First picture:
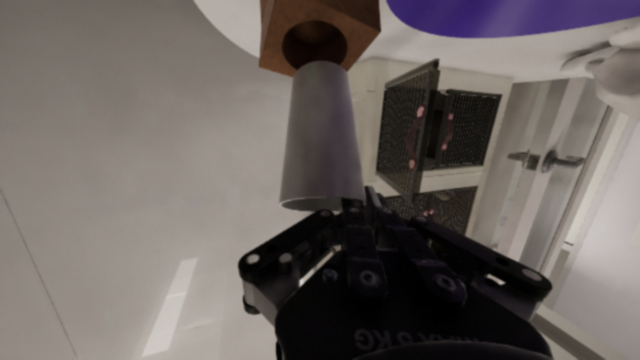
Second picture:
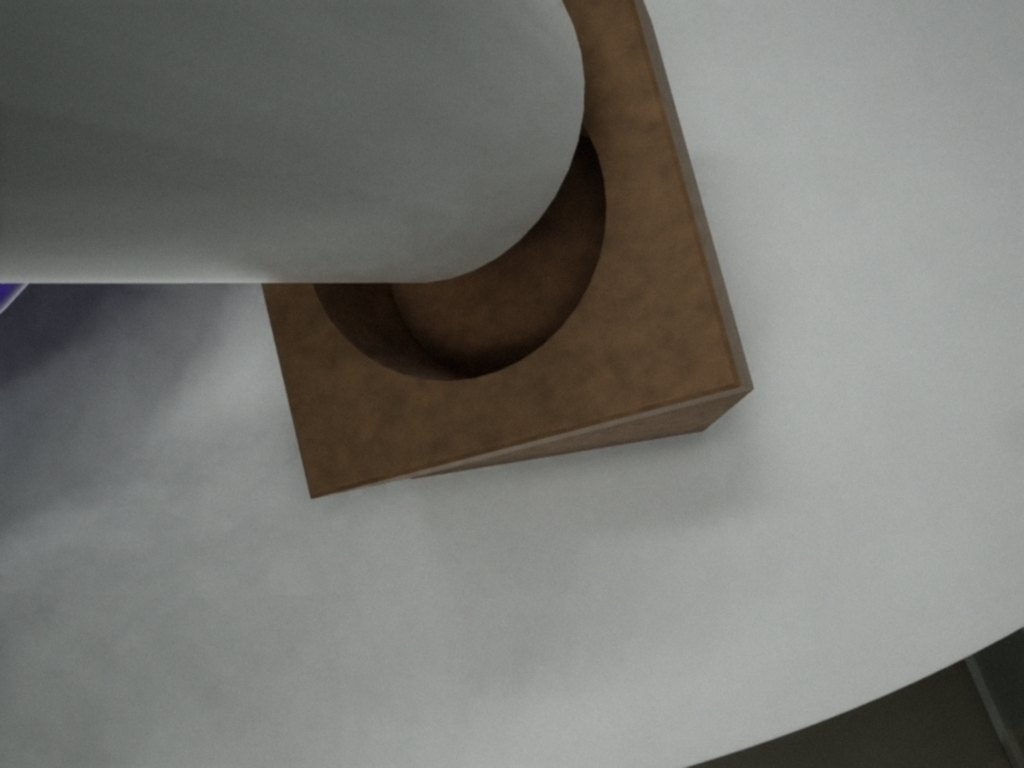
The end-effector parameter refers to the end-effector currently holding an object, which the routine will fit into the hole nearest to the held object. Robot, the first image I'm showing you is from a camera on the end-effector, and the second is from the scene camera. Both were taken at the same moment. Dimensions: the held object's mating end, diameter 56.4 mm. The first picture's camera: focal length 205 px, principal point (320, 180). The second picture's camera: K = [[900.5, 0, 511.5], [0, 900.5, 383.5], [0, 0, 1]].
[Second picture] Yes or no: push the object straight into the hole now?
No. Tilt the object's back end 5 degrees right and 3 degrees up in the image, pivoting on its leading end. Shift the object 5.3 mm left and 11.6 mm down in the image. Then guide it straight in.
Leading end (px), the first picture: (320, 84)
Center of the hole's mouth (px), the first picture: (314, 51)
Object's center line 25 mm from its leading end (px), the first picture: (321, 107)
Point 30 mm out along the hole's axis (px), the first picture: (314, 81)
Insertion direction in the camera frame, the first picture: [0.00, -0.98, 0.19]
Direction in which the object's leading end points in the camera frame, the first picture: [-0.01, -0.96, 0.29]
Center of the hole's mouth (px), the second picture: (446, 219)
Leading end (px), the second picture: (418, 109)
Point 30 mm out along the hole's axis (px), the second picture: (370, 180)
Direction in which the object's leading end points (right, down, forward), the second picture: [0.38, -0.04, 0.92]
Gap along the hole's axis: 24.6 mm
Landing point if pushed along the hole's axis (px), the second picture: (474, 151)
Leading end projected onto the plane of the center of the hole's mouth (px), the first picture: (320, 61)
